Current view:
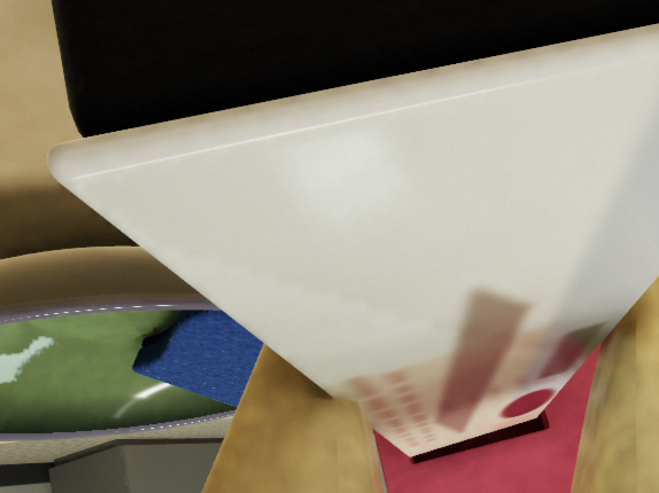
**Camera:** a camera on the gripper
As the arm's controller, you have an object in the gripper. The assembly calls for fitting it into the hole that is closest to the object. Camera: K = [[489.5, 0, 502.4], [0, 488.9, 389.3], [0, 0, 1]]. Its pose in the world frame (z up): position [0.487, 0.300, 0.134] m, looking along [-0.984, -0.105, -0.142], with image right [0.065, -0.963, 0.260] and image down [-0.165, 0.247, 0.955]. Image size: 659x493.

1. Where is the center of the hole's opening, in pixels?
[466, 388]
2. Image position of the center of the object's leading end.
[458, 385]
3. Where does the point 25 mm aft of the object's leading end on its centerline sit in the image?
[457, 367]
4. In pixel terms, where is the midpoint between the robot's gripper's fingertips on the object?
[479, 292]
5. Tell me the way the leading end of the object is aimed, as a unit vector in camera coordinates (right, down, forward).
[-0.07, 0.22, 0.97]
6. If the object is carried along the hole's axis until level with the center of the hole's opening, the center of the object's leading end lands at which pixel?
[458, 387]
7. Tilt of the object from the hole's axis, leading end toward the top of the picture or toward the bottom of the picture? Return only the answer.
Down
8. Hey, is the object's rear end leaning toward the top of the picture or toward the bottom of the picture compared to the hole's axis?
Up
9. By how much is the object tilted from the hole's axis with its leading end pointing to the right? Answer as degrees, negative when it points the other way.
-1
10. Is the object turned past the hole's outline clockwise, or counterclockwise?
counterclockwise
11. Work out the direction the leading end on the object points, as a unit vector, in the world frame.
[-1.00, 0.02, 0.05]
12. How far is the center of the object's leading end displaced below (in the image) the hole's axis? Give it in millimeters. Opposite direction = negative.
-0.1
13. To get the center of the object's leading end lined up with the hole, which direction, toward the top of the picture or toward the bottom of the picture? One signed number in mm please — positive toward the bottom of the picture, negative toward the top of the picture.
+0.1
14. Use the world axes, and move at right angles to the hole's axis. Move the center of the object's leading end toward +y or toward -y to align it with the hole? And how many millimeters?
2.9 mm -y
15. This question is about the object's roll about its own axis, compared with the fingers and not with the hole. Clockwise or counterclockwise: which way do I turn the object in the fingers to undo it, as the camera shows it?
clockwise
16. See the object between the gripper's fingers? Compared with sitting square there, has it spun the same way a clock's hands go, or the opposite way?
It has spun the opposite way to a clock's hands, by 18°.
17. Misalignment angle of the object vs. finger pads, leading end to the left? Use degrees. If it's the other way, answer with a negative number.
+1
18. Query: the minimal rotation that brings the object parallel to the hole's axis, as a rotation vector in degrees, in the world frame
[0, -3, 1]
